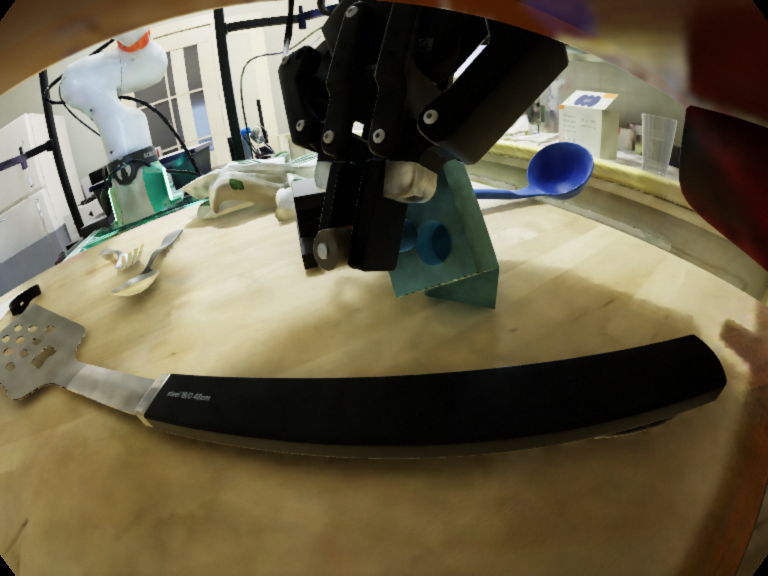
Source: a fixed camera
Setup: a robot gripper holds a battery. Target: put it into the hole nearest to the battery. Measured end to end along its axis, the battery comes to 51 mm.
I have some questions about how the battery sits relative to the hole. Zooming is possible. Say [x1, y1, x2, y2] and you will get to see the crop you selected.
[300, 140, 480, 320]
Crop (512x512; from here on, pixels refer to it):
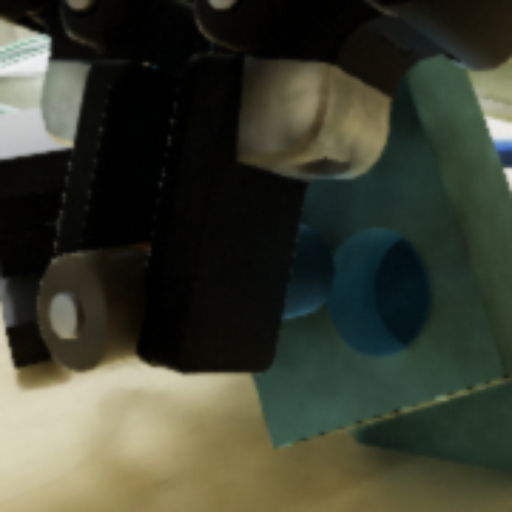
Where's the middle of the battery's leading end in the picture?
(303, 268)
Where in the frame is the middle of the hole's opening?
(376, 292)
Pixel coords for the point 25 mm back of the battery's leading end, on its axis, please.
(199, 280)
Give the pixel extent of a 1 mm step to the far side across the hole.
5.7
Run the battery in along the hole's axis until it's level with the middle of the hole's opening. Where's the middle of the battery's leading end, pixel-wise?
(305, 268)
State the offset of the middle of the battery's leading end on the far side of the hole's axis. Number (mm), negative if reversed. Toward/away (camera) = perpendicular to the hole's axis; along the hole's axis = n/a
12.8
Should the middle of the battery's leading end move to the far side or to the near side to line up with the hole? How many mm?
12.8 mm to the near side
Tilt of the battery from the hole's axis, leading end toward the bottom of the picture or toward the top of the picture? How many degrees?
4 deg up
